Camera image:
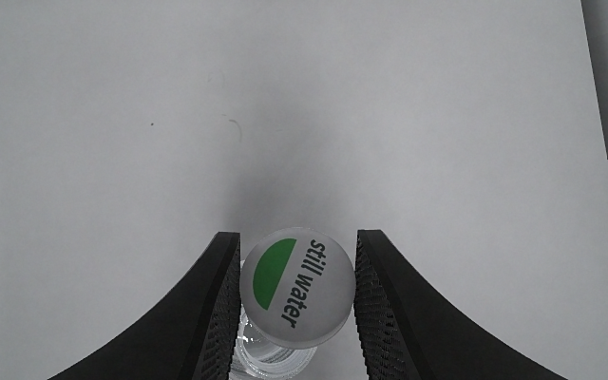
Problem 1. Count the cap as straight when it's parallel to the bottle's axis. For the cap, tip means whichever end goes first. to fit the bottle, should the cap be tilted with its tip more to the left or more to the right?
left

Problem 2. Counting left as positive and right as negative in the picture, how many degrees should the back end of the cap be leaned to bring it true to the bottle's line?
-9°

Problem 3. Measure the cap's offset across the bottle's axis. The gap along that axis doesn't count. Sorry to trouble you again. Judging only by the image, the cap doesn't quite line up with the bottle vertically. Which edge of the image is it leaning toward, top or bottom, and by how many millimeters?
Top, 14.2 mm

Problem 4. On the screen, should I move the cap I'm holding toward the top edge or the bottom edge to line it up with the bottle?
bottom

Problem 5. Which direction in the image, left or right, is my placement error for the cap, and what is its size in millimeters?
Right, 3.6 mm

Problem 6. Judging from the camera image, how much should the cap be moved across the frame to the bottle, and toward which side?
3.6 mm toward the left

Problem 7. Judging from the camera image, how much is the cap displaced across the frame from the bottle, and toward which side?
3.6 mm toward the right

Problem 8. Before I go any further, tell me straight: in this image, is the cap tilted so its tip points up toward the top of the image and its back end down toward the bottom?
No

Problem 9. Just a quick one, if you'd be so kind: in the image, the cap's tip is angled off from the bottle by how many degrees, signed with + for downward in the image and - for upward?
+16°
